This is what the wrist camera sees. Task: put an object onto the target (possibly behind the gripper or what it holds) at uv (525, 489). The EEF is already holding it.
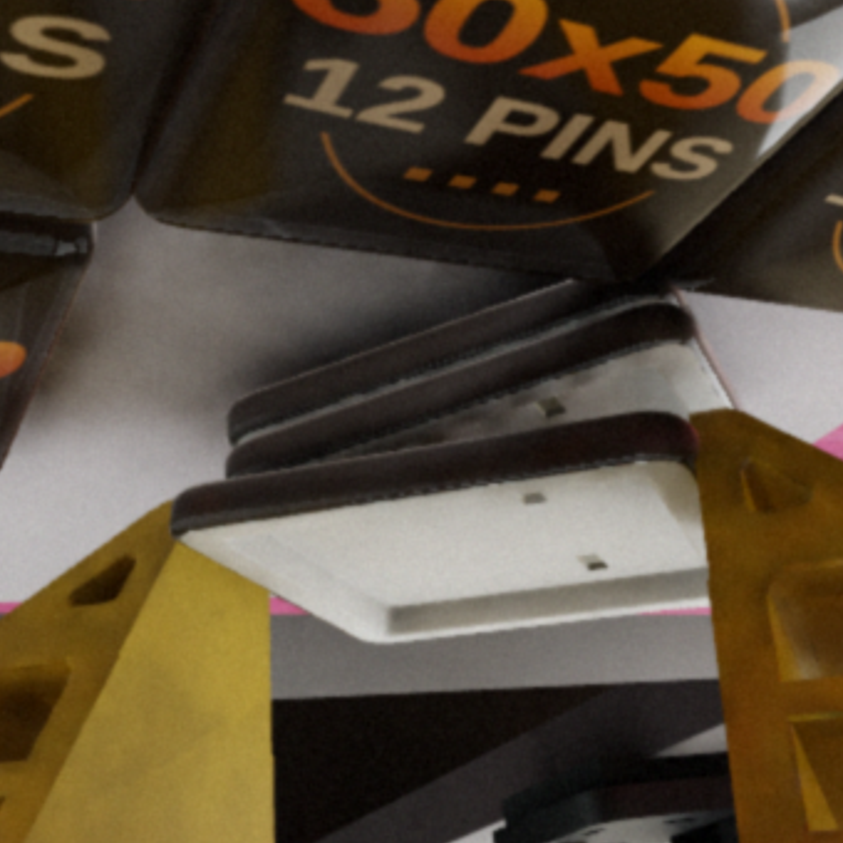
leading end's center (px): (492, 510)
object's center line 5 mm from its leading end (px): (494, 557)
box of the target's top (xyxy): [207, 328, 781, 599]
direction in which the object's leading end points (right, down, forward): [-0.03, -0.84, 0.55]
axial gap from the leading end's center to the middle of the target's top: 3.7 mm
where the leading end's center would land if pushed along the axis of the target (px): (485, 477)
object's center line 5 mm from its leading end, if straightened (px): (501, 556)

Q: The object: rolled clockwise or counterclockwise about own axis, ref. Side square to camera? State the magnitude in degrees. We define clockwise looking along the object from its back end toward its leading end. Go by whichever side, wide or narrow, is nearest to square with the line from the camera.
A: 17° counterclockwise

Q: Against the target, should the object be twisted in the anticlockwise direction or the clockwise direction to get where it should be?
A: anticlockwise

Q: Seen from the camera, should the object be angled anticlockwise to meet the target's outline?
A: Yes

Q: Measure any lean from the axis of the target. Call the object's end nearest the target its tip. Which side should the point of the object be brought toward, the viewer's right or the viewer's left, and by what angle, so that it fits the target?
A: The viewer's left, 8°

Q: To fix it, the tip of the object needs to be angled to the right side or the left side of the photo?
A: It needs to be angled to the left side.

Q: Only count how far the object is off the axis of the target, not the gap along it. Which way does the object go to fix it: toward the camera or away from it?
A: Away from the camera, 5.8 mm.

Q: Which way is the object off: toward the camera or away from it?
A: Toward the camera, 5.8 mm.
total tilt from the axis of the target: 8°
